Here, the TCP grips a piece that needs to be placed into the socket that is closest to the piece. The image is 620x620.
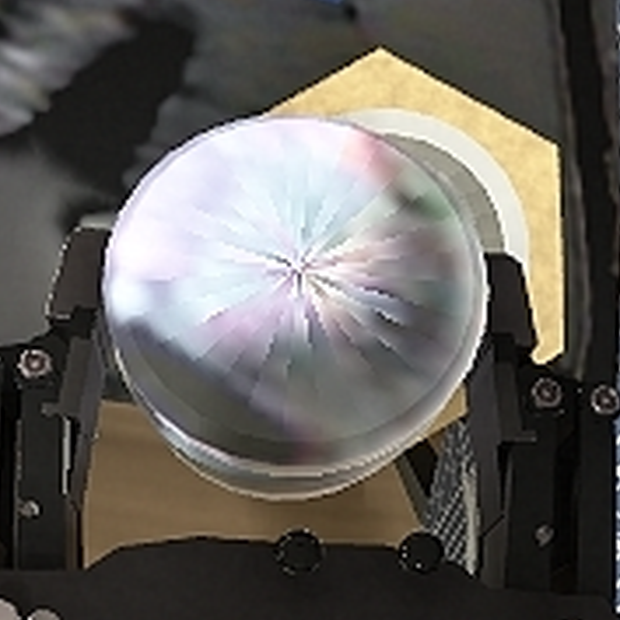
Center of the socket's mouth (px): (383, 255)
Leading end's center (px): (284, 357)
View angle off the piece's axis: 16 deg
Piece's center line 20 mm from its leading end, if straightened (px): (280, 372)
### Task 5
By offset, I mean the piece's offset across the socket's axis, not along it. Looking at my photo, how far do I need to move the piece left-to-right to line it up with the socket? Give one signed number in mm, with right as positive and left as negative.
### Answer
+23.7 mm
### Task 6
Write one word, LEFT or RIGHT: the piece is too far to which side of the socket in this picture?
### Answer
LEFT
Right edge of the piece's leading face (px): (429, 357)
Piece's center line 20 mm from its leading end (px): (289, 328)
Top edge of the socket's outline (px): (381, 133)
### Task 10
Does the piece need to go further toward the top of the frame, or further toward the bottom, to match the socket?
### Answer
Further toward the top
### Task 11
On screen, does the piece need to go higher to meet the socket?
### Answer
Yes
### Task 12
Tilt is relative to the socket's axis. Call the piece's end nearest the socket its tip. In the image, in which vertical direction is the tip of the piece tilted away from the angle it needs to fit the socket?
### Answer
Down
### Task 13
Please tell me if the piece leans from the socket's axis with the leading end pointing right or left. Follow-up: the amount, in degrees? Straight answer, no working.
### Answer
4 deg left
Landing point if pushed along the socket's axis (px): (288, 338)
